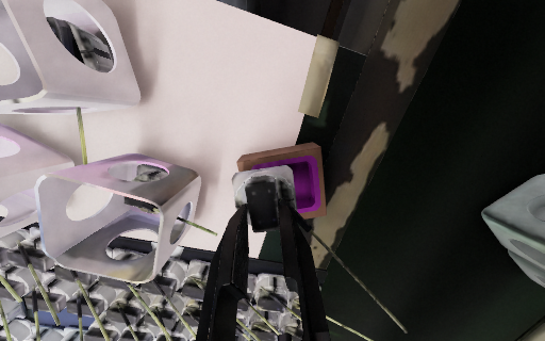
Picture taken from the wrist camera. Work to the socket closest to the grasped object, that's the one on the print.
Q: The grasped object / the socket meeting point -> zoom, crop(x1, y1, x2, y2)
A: crop(200, 120, 360, 280)
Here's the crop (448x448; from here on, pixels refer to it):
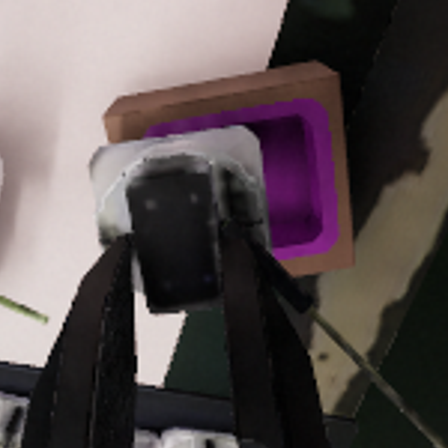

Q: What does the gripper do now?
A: Tilt the grasped object's back end 7 degrees farther from the camera, pivoting on its leading end. Move the grasped object 20.1 mm right and 3.7 mm farther from the camera. Then slide it straight in.
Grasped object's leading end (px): (183, 209)
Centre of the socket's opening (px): (243, 191)
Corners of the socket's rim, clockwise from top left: (154, 138), (311, 111), (325, 240), (182, 263)
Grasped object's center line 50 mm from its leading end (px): (172, 296)
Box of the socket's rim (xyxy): [154, 111, 325, 263]
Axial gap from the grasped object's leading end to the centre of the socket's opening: 17.3 mm
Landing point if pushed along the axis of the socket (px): (184, 186)
